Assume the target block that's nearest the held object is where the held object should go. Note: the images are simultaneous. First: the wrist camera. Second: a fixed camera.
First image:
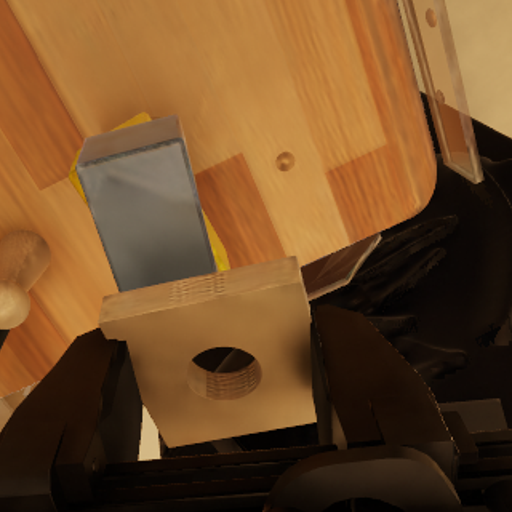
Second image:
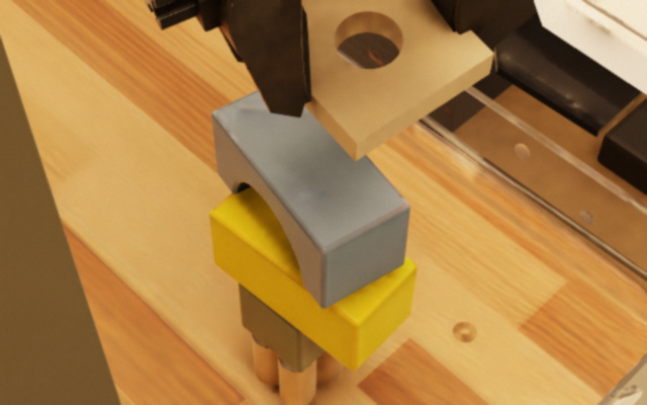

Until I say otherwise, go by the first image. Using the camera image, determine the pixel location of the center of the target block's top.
(159, 255)
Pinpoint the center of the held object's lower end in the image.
(224, 346)
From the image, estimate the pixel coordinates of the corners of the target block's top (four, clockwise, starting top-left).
(72, 165), (184, 136), (232, 331), (139, 354)
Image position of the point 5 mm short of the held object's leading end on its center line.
(225, 361)
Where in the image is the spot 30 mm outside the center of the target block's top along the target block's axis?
(161, 307)
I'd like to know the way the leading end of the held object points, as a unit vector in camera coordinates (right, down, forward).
[0.00, -0.66, 0.75]
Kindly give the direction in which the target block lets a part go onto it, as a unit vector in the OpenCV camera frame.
[-0.08, -0.52, 0.85]
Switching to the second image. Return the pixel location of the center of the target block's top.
(307, 156)
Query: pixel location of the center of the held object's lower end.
(368, 59)
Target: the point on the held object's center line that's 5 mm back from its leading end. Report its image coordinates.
(369, 48)
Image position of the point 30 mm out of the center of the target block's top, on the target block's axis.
(307, 82)
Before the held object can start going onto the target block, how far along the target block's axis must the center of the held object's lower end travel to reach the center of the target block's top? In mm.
39.3 mm
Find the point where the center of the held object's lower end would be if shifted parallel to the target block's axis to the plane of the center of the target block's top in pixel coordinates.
(363, 158)
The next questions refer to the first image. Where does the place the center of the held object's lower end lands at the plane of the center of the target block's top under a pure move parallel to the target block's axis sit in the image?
(210, 273)
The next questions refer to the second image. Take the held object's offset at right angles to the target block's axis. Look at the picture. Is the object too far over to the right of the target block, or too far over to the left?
right
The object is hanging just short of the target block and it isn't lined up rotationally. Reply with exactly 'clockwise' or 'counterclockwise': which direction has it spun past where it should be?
counterclockwise
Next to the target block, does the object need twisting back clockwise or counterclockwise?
clockwise
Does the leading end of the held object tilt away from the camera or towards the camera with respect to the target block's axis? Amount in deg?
10.8 degrees away
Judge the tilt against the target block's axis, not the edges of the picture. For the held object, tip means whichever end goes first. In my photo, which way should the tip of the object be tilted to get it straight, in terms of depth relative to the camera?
Toward the camera
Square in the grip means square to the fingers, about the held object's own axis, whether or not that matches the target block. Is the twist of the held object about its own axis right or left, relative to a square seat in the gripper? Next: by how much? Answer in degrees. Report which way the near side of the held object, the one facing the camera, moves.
10.4 degrees right
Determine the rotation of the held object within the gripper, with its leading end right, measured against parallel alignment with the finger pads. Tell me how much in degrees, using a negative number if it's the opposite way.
1.0
